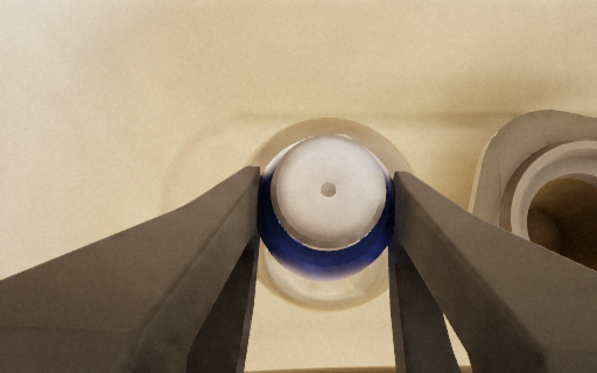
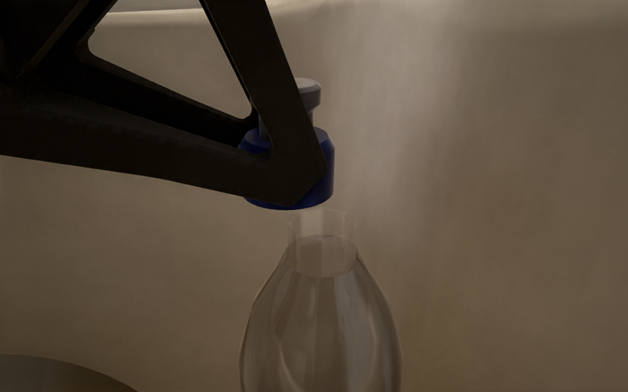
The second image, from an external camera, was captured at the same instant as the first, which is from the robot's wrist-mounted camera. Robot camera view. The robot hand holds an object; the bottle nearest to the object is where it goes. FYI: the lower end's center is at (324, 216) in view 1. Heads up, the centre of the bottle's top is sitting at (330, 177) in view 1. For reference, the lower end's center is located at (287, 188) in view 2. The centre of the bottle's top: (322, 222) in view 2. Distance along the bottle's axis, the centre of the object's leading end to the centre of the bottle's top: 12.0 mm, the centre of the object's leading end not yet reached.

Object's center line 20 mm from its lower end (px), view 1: (326, 199)
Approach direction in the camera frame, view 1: [0.03, 0.18, 0.98]
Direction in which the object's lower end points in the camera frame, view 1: [0.02, 0.18, 0.98]
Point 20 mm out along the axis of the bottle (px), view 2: (323, 160)
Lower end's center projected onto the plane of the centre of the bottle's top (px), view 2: (288, 225)
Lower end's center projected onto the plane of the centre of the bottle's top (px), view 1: (323, 223)

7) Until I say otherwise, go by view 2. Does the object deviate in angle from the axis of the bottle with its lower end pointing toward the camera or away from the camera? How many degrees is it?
Away, 1 deg

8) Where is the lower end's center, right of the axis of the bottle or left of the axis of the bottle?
Left

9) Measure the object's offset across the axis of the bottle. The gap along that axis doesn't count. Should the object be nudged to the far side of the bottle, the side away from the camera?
Yes
